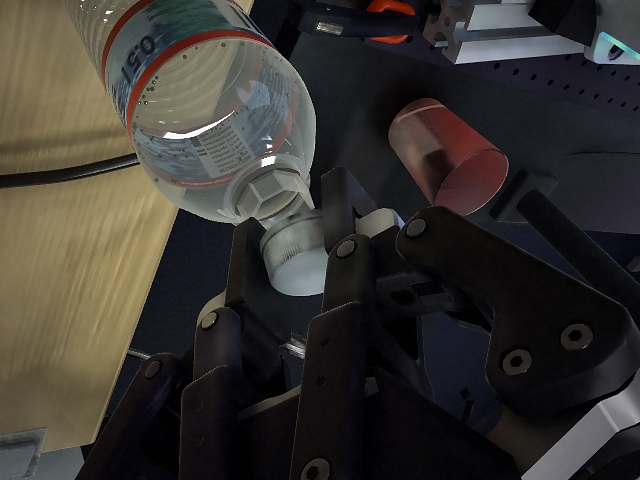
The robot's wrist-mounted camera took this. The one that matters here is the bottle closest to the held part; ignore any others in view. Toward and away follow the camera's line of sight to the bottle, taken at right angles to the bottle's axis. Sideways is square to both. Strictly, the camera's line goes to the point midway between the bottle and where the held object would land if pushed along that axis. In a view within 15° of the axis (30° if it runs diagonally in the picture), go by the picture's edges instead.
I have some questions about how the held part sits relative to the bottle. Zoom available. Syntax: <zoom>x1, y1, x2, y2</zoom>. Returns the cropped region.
<zoom>190, 100, 410, 320</zoom>
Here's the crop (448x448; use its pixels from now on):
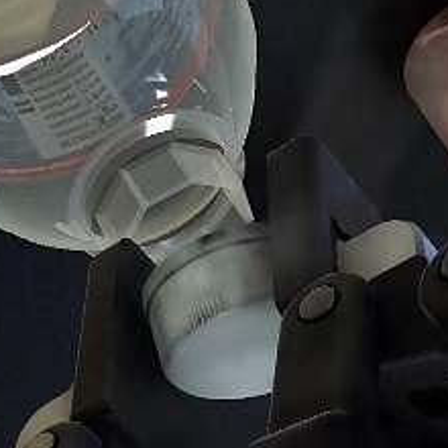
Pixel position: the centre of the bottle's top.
[186, 234]
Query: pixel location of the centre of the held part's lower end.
[239, 280]
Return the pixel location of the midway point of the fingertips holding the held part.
[237, 238]
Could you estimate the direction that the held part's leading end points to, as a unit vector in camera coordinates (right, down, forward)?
[-0.24, -0.82, 0.52]
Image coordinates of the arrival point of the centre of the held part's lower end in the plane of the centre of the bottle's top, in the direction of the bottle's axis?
[191, 208]
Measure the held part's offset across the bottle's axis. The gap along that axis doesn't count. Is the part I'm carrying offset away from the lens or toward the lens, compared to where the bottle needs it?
It's offset toward the lens.
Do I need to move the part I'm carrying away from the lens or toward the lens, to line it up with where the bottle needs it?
I need to move it away from the lens.
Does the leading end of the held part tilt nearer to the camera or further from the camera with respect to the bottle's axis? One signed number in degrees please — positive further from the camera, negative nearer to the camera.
-5
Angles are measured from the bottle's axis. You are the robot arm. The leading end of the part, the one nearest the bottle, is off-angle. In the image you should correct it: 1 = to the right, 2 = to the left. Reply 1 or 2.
2
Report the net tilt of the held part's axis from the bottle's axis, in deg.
16°
